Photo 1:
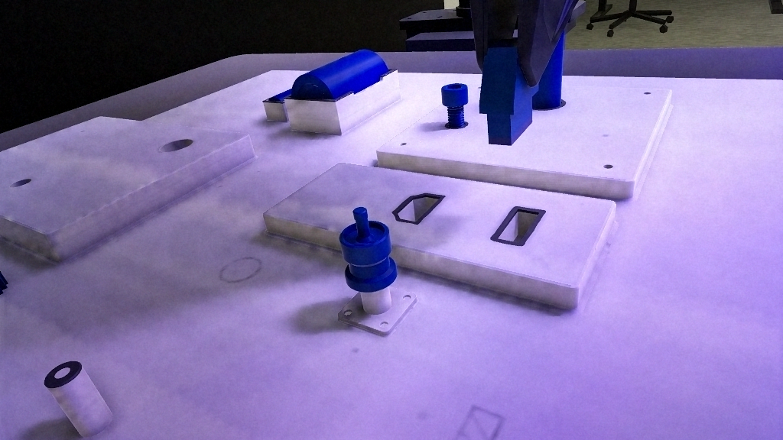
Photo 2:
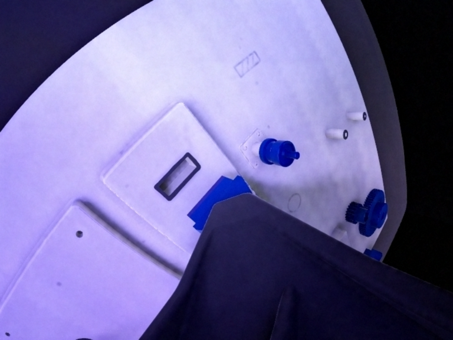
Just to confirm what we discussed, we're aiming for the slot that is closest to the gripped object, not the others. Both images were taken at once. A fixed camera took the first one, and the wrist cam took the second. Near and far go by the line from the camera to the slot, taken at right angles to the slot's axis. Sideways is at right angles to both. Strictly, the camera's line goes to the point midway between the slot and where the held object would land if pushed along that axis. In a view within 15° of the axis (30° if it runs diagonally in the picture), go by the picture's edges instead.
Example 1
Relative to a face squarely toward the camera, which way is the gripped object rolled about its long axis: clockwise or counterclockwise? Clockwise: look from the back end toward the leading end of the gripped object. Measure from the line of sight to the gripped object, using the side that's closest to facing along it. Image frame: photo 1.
Clockwise
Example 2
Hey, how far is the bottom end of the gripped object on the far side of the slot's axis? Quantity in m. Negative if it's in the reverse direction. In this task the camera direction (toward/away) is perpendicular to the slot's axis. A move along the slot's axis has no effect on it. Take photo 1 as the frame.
0.002
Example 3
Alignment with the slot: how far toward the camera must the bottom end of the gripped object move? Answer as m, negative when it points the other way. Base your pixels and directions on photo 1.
0.002
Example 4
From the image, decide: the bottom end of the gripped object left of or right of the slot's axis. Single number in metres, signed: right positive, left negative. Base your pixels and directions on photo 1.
-0.002
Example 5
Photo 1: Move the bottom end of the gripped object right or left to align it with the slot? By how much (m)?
Right, 0.002 m
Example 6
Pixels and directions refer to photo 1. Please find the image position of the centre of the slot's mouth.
(518, 225)
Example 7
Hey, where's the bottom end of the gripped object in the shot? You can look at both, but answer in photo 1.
(511, 132)
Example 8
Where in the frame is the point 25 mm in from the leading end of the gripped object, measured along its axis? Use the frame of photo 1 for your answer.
(508, 44)
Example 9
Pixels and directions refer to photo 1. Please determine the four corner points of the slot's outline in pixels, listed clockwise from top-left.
(517, 208), (539, 212), (519, 243), (495, 238)
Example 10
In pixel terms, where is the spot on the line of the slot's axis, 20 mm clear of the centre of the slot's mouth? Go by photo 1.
(518, 168)
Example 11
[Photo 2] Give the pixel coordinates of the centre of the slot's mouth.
(178, 176)
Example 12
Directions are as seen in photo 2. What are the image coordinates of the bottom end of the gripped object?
(210, 200)
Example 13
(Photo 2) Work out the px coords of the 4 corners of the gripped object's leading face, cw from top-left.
(221, 175), (232, 187), (198, 225), (186, 215)
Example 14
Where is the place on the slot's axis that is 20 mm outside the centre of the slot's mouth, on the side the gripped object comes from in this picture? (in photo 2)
(195, 186)
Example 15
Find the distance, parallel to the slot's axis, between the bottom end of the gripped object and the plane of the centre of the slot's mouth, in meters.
0.031 m
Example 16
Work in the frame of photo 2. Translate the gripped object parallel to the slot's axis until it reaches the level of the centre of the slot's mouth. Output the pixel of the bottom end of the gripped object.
(180, 181)
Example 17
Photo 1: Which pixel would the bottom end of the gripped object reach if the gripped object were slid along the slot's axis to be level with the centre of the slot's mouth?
(512, 222)
